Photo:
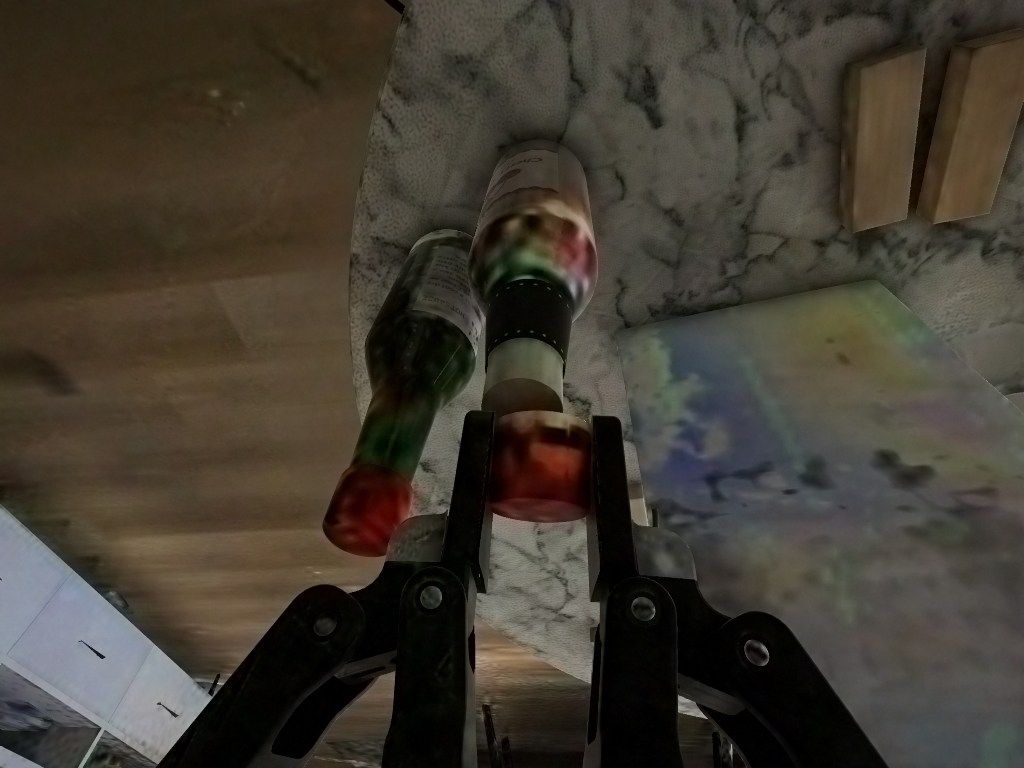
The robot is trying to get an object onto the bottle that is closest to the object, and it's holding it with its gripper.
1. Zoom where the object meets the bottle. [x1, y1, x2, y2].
[450, 360, 640, 550]
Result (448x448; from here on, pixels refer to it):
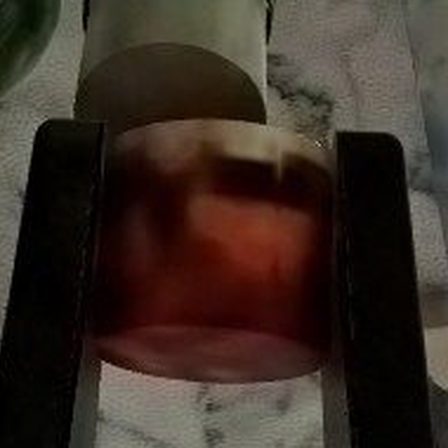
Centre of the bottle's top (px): (169, 119)
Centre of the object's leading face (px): (217, 168)
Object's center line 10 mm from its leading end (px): (213, 260)
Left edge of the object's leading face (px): (97, 161)
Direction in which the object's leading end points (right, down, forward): [0.07, -0.89, 0.46]
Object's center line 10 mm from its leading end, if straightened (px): (215, 238)
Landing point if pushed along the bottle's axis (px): (219, 118)
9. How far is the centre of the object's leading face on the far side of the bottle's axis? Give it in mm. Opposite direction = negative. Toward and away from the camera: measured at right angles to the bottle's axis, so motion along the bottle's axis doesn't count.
-0.5
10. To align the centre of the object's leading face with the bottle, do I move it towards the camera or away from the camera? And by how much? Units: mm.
0.5 mm away
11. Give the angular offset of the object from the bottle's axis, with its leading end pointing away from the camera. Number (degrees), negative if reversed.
-24
